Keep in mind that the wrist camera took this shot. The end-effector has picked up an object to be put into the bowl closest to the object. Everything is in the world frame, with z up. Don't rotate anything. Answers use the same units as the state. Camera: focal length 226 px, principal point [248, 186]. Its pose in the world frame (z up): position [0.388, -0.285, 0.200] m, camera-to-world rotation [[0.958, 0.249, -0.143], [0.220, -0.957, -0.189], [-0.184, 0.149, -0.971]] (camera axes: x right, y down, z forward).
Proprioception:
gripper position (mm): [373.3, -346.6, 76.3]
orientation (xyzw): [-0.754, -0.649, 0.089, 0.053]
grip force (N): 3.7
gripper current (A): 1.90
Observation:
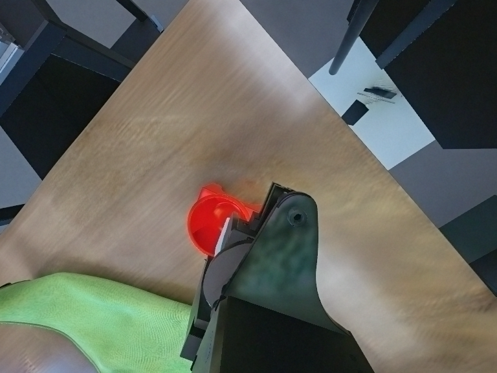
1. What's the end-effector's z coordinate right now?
76.3
